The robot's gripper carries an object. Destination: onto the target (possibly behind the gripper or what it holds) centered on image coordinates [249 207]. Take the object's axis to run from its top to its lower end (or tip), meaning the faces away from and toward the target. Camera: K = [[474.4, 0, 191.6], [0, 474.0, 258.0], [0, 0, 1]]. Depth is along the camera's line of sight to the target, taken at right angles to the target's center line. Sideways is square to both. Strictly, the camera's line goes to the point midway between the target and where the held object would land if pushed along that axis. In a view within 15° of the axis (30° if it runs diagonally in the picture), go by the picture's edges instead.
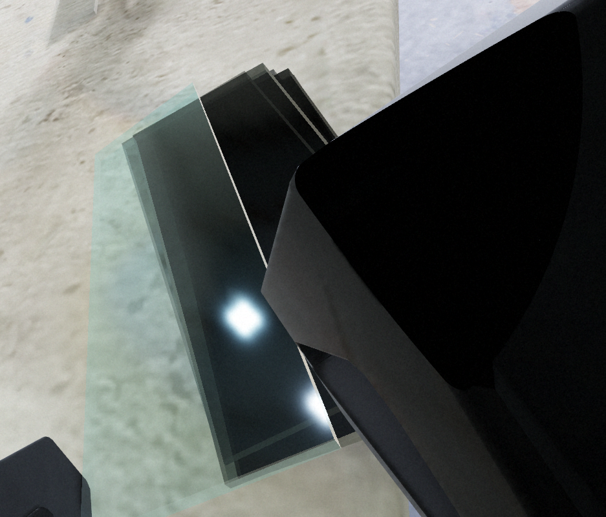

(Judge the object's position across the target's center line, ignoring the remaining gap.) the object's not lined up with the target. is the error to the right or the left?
to the left
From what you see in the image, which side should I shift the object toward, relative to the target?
The right
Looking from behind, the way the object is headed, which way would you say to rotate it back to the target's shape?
Counterclockwise.
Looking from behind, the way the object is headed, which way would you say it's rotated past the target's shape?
Clockwise.
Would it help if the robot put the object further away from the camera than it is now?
Yes
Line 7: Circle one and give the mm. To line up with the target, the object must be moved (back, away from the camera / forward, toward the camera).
Back, away from the camera, 3.1 mm
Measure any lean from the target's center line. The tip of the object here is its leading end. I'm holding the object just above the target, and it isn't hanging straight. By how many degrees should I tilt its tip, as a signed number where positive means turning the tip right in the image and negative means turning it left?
-1.8°
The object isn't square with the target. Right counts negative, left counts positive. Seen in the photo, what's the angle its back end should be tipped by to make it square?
-1.8°
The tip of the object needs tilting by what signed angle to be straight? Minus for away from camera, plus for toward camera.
-6.8°
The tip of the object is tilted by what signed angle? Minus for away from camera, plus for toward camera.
+6.8°
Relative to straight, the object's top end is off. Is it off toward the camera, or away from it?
away
